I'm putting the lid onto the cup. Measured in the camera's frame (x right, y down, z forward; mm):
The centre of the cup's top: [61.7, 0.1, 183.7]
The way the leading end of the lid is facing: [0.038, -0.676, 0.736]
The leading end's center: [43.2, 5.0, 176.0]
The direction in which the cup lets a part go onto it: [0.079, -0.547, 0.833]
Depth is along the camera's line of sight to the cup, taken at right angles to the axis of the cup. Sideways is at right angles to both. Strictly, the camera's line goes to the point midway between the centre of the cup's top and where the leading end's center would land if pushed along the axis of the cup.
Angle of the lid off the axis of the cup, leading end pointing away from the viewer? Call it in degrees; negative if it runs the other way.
-9
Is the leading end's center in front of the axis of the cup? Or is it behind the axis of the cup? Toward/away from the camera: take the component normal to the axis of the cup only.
in front
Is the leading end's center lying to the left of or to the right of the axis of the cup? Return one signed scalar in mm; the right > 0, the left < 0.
-16
